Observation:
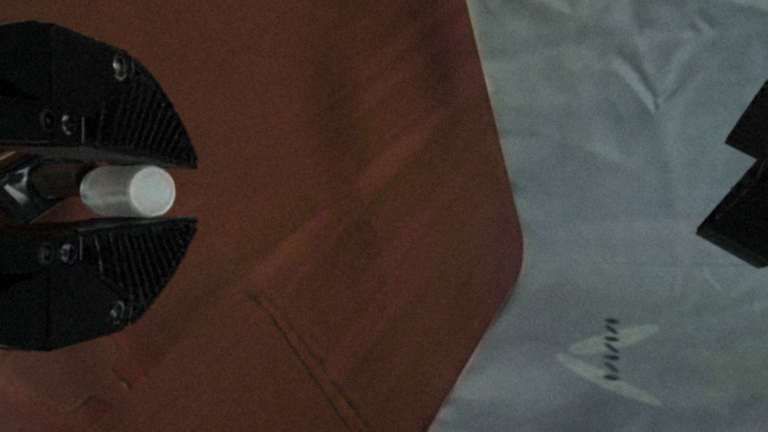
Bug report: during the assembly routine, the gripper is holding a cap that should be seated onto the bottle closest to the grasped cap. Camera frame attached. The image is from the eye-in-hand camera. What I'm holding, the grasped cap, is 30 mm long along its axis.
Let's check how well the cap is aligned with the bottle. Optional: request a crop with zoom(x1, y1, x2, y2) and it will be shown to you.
zoom(50, 130, 180, 260)
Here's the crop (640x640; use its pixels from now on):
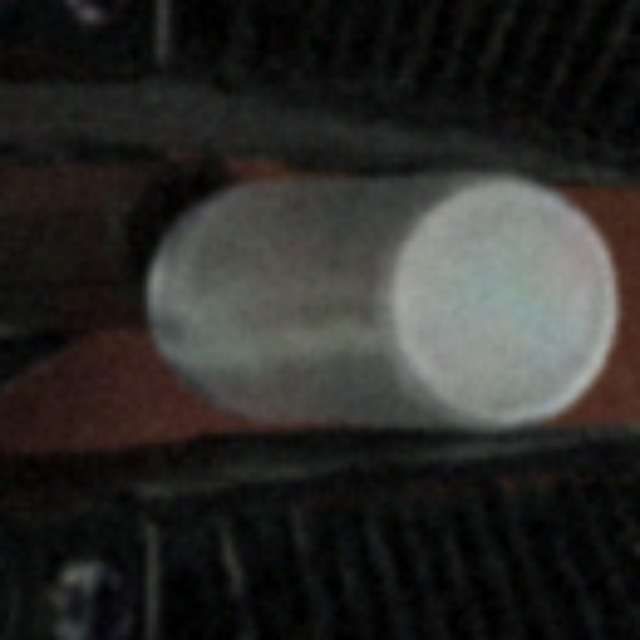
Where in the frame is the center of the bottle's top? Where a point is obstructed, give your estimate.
[190, 243]
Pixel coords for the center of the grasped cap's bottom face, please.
[272, 301]
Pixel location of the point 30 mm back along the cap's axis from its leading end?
[507, 302]
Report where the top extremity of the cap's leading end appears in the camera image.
[267, 180]
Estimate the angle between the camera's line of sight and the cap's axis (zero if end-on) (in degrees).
25°
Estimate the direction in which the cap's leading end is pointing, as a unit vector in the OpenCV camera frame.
[-0.78, -0.03, 0.63]
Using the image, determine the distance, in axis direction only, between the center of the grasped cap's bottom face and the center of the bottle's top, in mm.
6.6 mm
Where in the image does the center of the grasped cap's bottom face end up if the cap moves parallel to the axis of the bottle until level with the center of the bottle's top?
[221, 301]
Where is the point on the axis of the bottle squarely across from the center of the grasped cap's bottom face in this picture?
[240, 242]
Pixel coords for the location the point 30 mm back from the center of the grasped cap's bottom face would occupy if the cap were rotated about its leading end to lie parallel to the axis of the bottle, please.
[529, 301]
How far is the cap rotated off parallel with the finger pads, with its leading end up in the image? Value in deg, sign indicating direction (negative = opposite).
0
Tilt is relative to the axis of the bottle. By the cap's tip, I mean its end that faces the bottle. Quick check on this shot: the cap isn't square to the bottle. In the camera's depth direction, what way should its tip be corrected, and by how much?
Toward the camera, 3°
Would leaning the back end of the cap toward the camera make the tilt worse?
Yes
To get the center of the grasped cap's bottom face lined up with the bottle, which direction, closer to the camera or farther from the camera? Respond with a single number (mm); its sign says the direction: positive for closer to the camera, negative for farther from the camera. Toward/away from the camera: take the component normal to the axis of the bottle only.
2.0
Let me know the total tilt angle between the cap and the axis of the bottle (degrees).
3°
